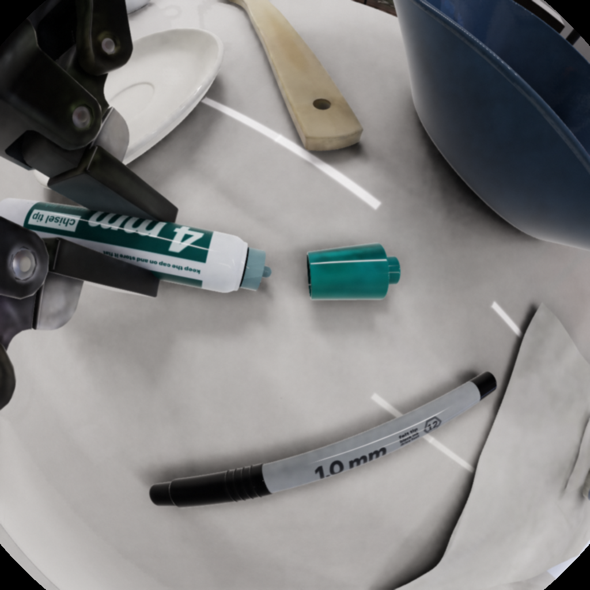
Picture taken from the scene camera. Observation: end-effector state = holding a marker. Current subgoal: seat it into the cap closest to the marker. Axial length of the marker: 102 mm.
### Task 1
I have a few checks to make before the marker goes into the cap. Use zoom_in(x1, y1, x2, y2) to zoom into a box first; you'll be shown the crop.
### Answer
zoom_in(140, 160, 360, 380)
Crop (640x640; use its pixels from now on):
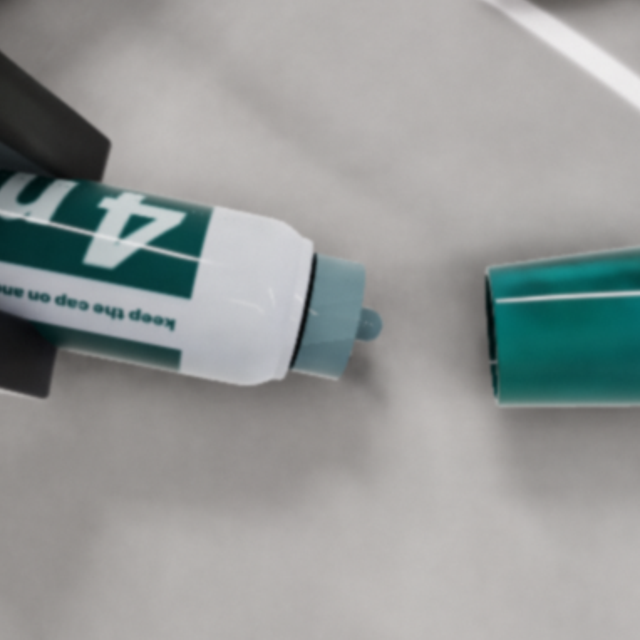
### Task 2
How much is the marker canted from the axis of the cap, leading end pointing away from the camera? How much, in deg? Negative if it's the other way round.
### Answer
17.1
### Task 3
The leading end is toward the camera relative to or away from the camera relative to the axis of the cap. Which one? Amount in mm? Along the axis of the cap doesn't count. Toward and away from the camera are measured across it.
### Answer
Unclear from this view: somewhere between 6.0 mm toward and 7.0 mm away. A closer look or another angle would help.
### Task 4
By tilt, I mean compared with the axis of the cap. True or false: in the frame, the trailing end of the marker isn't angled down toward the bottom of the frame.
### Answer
True
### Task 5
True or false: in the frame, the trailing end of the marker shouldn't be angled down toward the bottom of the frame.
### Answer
False
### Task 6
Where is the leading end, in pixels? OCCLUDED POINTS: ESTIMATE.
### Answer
(382, 328)
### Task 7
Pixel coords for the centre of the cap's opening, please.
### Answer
(491, 336)
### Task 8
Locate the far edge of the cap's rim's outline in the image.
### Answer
(488, 336)
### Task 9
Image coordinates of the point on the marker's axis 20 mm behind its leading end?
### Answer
(196, 289)
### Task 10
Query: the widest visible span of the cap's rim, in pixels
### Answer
126
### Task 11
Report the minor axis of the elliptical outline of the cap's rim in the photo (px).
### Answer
7
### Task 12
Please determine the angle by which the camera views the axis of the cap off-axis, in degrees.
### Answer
86.8
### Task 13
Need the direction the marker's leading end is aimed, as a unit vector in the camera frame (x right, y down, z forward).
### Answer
[0.93, 0.19, 0.30]
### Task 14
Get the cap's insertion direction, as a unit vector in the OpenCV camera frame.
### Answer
[1.00, -0.08, 0.00]
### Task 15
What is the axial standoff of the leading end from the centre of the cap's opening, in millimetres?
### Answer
11.4
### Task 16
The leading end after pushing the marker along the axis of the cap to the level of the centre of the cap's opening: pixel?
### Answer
(489, 320)
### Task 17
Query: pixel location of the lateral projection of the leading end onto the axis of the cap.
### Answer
(383, 344)
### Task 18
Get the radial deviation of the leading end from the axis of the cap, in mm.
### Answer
1.9
